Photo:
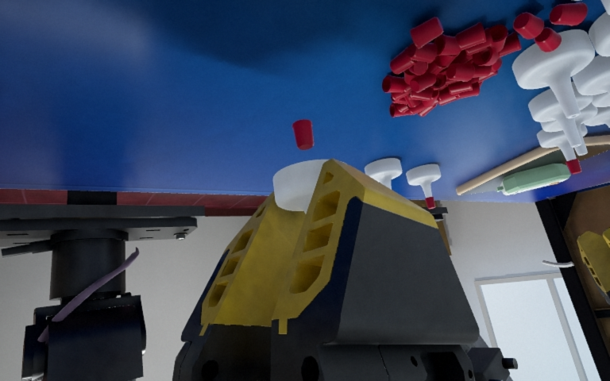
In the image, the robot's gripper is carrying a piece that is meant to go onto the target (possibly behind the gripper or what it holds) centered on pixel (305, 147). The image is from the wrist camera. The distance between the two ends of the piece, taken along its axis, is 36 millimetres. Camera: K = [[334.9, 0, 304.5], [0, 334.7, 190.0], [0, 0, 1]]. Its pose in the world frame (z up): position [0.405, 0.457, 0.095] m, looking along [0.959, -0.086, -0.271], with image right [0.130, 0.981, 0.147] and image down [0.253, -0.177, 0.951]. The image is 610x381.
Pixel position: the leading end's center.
(311, 174)
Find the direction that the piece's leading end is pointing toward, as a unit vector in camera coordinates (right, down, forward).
[-0.13, -0.95, 0.30]
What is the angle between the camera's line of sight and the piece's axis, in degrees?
70°
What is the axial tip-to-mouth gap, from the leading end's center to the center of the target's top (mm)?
10.7 mm
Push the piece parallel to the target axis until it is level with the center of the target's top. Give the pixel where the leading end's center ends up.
(307, 151)
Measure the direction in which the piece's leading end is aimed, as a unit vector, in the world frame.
[0.03, 0.01, -1.00]
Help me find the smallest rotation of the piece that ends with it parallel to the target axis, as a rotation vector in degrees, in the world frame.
[-1, 2, 0]
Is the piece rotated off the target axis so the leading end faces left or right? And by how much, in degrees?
Right, 1°
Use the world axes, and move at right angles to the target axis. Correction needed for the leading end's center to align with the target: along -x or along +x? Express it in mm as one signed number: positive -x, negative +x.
4.5
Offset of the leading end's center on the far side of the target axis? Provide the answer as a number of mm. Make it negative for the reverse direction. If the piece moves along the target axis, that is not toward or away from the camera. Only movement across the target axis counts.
4.5
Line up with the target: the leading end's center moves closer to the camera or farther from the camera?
Closer
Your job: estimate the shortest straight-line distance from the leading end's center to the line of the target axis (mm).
4.5 mm
